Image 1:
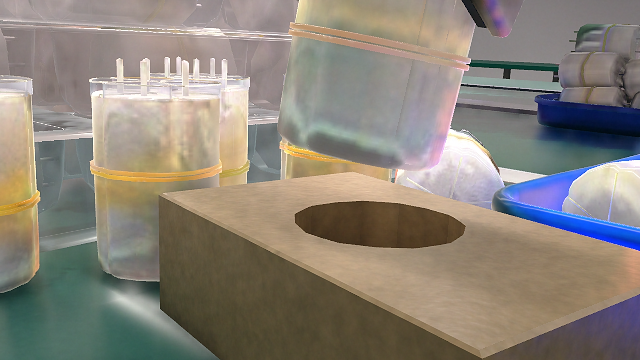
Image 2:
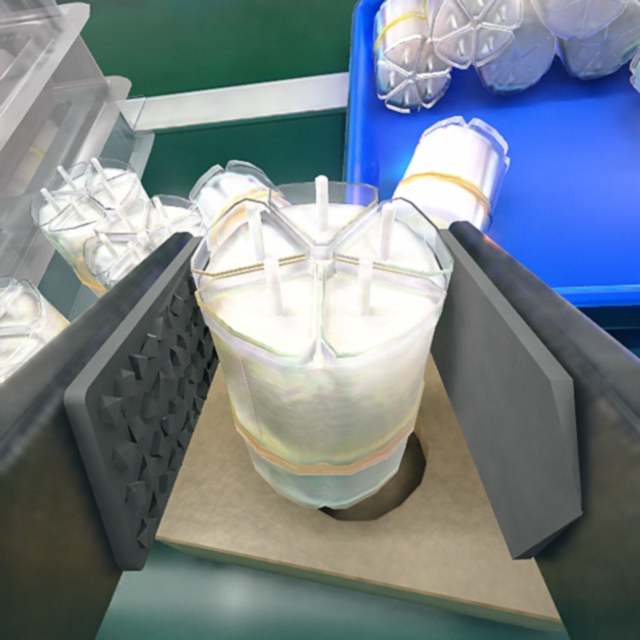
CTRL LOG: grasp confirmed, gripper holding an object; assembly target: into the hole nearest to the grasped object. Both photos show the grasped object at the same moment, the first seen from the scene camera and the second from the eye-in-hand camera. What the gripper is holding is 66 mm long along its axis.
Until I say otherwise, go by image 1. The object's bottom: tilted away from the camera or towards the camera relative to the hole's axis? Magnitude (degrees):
1.0 degrees towards
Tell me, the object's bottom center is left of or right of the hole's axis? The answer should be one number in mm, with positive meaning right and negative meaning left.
-6.0
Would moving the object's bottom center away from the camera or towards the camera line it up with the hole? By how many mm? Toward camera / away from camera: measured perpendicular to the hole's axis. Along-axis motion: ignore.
1.4 mm towards
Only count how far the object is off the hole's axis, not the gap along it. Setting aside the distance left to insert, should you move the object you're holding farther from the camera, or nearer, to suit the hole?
Nearer
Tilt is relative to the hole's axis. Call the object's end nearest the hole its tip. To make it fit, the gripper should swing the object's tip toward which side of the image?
Right
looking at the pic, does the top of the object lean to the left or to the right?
right
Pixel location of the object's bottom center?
[356, 150]
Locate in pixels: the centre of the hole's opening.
[378, 221]
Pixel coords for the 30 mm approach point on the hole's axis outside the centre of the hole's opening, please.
[386, 91]
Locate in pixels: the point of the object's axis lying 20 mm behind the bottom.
[375, 63]
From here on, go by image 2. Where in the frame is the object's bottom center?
[326, 433]
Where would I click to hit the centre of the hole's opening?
[354, 445]
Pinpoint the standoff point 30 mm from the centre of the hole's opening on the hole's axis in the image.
[343, 399]
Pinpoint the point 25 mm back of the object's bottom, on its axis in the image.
[325, 377]
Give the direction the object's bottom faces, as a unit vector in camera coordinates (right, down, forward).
[0.03, 0.65, 0.76]
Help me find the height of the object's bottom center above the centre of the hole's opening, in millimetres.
16.1
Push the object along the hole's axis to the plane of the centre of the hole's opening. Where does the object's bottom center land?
[334, 455]
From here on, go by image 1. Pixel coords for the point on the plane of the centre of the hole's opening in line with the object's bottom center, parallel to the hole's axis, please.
[352, 218]
